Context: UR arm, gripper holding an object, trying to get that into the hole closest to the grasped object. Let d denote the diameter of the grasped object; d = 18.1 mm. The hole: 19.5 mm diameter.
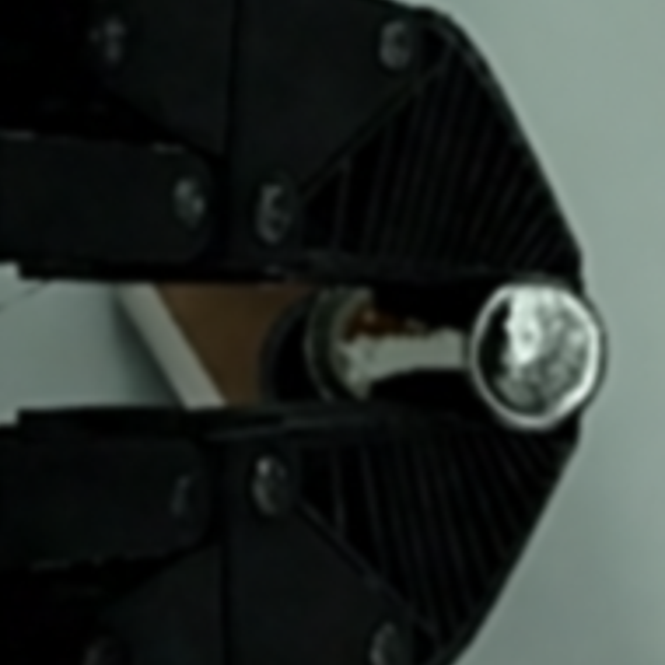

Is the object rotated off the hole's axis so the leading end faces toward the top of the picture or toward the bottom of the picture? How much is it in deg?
1 deg up
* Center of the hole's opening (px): [341, 374]
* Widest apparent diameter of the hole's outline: 143 px
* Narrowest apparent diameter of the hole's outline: 133 px
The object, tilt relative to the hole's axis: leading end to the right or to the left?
Right
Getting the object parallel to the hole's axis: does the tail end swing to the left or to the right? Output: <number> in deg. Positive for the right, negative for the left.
2
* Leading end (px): [377, 343]
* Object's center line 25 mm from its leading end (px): [428, 346]
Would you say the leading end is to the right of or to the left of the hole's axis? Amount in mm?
4 mm left
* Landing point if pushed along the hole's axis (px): [313, 345]
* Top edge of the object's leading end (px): [378, 266]
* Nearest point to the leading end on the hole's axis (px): [408, 377]
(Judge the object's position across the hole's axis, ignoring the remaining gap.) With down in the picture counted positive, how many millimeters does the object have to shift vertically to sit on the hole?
4 mm
